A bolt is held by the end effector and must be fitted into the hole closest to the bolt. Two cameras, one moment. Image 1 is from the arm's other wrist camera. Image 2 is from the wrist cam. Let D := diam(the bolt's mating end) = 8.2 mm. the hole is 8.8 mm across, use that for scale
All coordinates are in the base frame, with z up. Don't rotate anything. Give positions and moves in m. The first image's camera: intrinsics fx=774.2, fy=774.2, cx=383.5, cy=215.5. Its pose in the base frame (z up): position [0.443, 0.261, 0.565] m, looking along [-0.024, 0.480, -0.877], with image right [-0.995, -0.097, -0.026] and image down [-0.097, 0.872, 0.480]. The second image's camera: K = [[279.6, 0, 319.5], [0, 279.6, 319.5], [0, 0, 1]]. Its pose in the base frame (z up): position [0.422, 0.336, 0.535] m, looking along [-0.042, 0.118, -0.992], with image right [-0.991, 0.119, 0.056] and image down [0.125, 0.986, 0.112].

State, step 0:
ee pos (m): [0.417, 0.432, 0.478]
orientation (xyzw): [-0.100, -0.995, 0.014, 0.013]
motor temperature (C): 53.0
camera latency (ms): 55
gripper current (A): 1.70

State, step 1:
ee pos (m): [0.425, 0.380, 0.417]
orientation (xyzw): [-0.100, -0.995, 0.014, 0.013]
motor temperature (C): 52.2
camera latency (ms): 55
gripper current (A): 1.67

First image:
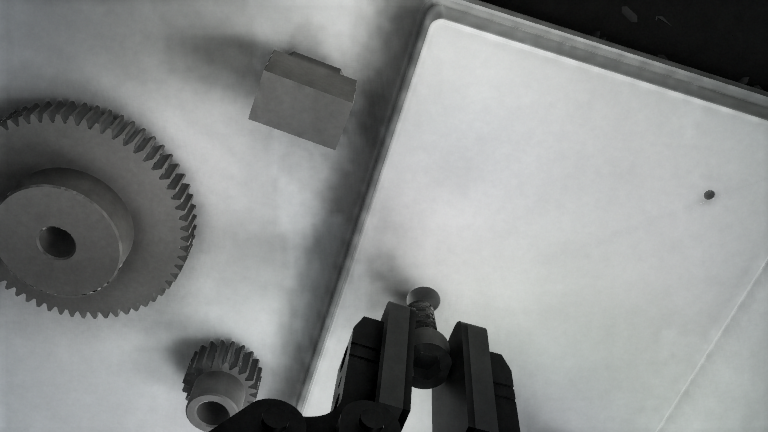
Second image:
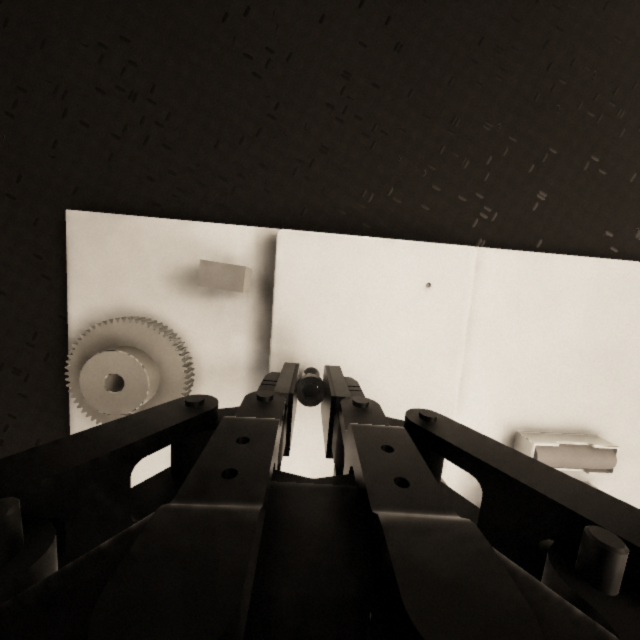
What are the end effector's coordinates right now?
[0.425, 0.380, 0.417]
